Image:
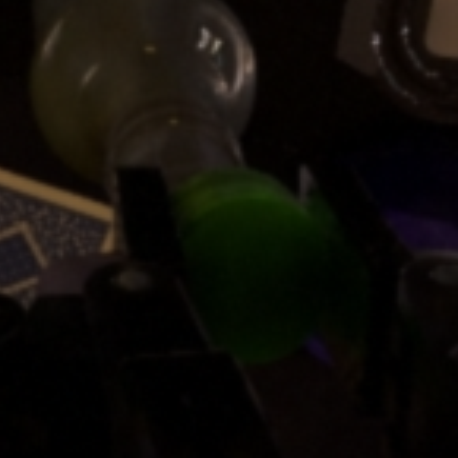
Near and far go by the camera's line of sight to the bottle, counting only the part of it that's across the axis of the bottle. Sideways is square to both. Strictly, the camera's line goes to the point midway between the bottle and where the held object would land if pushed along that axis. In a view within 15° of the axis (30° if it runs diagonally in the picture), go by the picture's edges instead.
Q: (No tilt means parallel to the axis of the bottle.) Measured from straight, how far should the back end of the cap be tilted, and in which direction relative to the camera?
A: 8°, away from the camera
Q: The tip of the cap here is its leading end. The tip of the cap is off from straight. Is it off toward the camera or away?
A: away
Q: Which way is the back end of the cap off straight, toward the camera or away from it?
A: Toward the camera, by 8°.
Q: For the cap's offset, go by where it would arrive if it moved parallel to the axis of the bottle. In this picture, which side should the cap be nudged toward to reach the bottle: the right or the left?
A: It should be nudged toward the left.
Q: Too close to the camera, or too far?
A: Too far.
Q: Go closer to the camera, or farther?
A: Closer.
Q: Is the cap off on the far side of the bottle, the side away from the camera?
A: Yes
